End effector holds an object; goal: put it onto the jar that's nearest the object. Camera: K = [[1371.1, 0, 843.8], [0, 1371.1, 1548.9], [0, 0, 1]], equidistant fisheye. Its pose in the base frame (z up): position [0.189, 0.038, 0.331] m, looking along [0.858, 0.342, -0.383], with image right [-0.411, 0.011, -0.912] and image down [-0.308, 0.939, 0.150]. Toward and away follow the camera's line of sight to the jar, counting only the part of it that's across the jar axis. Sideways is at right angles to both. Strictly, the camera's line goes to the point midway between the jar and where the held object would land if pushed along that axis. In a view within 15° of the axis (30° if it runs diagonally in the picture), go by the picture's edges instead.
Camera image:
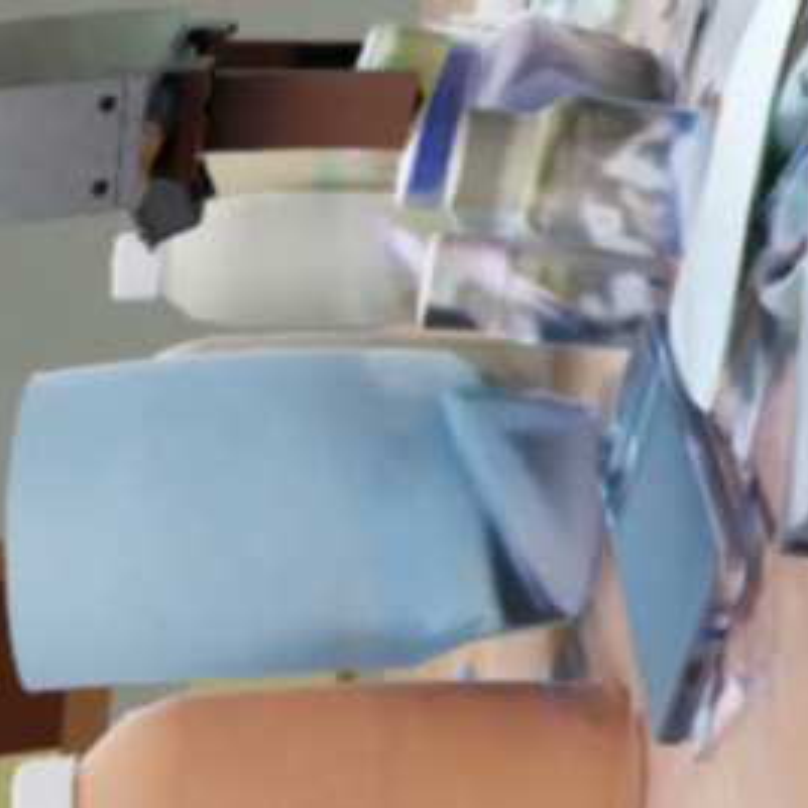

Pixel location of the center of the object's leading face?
(422, 97)
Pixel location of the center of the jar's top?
(456, 157)
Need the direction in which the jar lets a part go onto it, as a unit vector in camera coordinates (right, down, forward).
[0.91, -0.15, 0.38]
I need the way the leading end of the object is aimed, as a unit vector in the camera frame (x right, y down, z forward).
[0.84, -0.09, 0.53]
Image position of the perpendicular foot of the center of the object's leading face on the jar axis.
(413, 155)
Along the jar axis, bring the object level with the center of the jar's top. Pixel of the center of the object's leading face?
(465, 99)
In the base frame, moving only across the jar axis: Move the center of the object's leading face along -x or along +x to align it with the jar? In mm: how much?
6.9 mm +x
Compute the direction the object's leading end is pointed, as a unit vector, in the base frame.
[0.14, 0.10, -0.99]
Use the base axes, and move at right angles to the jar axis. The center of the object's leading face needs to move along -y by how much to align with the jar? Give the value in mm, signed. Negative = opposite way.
-22.0
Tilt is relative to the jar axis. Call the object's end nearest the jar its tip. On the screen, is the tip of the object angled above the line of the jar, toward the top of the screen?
No
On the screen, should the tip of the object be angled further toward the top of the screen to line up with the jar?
Yes
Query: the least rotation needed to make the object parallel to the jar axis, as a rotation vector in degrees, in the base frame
[-6, 8, 0]
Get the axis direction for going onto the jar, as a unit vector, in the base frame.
[0.00, 0.00, -1.00]
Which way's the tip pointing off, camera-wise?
Away from the camera.
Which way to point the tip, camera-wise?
Toward the camera.
